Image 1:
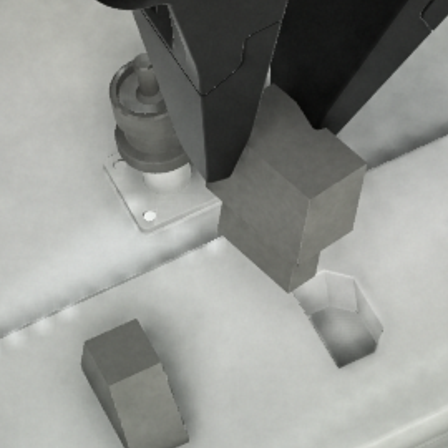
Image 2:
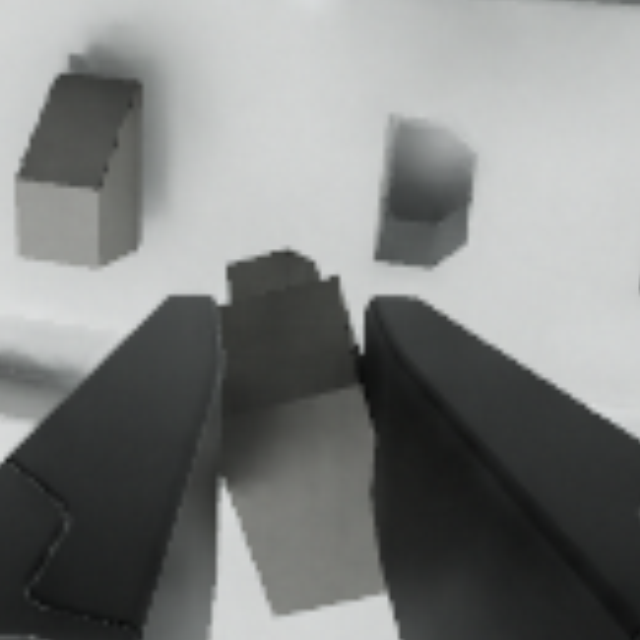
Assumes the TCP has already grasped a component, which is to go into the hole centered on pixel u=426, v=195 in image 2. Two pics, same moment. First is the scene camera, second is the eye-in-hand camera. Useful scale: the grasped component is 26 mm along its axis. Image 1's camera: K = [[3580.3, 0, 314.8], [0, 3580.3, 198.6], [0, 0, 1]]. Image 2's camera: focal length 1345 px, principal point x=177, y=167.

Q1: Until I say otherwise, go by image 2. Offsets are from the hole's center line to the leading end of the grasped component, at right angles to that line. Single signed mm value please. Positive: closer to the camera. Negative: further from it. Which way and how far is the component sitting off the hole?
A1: -2.7
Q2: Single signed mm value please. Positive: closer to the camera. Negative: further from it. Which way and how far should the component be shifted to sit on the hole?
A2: 2.7
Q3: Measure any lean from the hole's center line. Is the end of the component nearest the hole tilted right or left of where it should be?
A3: left
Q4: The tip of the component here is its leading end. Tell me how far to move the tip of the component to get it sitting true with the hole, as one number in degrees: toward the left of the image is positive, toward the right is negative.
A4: -14°
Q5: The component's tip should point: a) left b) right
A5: b
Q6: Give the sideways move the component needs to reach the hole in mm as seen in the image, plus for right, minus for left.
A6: +10.4 mm
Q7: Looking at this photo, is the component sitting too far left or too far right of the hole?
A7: It's sitting too far left.
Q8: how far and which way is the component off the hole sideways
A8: 10.4 mm left
